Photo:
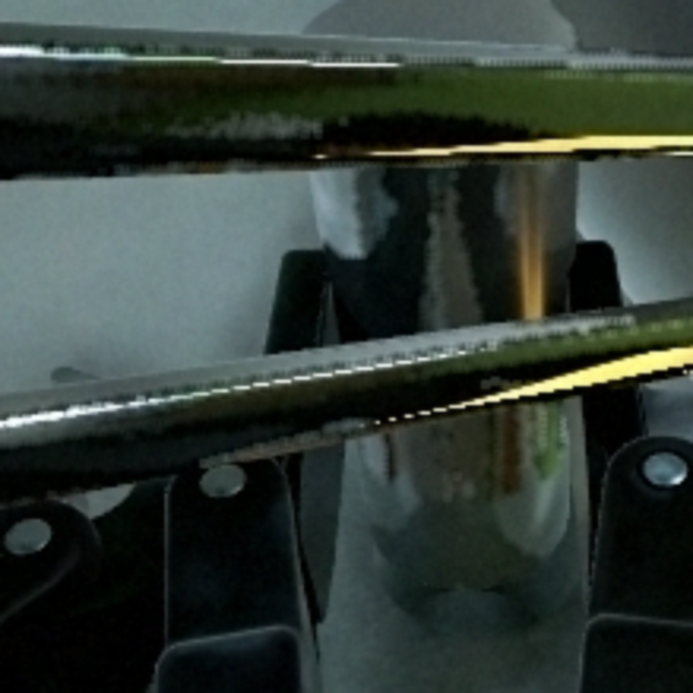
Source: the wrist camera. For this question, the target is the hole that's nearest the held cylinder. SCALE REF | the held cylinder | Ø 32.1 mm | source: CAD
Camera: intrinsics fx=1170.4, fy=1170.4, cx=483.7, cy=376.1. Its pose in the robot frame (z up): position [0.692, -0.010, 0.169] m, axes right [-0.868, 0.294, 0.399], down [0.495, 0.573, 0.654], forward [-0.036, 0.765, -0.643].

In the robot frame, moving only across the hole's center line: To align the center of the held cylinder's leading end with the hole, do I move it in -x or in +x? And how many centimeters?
-x, 0.01 cm

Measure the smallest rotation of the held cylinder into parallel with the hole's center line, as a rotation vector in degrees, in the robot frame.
[-2, 1, -4]

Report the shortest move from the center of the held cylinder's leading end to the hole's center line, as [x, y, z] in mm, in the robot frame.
[-0.1, 0.0, 4.3]

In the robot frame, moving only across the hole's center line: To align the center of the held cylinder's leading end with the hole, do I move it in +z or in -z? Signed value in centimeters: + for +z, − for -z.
0.43

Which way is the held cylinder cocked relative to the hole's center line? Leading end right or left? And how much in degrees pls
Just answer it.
right, 4 degrees

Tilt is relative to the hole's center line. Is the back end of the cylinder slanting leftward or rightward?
It slants leftward.

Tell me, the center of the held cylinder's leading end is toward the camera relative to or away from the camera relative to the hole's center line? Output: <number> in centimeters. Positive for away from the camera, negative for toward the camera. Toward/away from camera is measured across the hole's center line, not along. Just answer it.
0.38

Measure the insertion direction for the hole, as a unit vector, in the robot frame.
[0.36, 0.93, 0.00]
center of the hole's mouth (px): (477, 548)
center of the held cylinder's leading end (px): (468, 508)
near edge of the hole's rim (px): (473, 637)
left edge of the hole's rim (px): (373, 542)
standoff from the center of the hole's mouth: 0.51 cm
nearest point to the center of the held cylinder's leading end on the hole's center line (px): (479, 528)
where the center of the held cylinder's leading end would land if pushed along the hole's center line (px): (467, 528)
